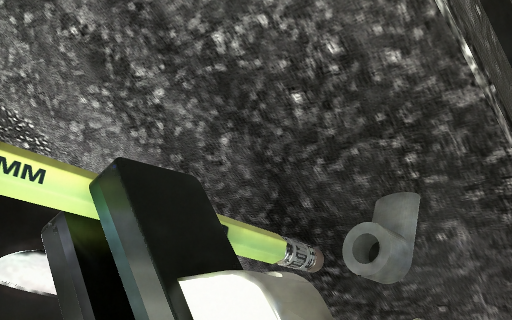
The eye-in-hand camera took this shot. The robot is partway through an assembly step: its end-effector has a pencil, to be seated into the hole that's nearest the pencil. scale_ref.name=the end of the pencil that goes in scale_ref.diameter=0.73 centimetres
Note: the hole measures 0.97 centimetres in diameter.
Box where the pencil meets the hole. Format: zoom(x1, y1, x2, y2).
zoom(210, 140, 390, 320)
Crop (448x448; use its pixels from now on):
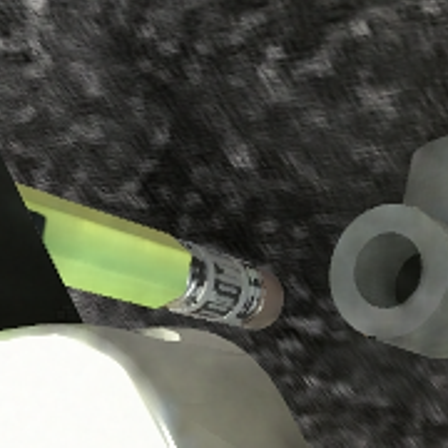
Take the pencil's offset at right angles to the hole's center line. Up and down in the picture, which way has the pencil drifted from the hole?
Down
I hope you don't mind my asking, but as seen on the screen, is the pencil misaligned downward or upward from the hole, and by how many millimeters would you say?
Downward, 8.6 mm
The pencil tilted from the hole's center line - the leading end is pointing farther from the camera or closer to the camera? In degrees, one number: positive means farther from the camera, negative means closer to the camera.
5.1
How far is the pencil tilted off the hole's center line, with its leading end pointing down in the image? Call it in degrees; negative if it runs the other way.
-0.9
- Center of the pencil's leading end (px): (259, 299)
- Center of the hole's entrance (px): (387, 269)
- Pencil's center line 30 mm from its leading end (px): (98, 251)
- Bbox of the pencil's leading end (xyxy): [233, 269, 285, 330]
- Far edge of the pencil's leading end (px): (235, 290)
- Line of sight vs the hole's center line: 32.2 degrees
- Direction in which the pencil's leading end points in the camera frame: [0.60, 0.30, 0.74]
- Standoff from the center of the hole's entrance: 23.9 mm
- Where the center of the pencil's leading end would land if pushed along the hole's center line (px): (369, 336)
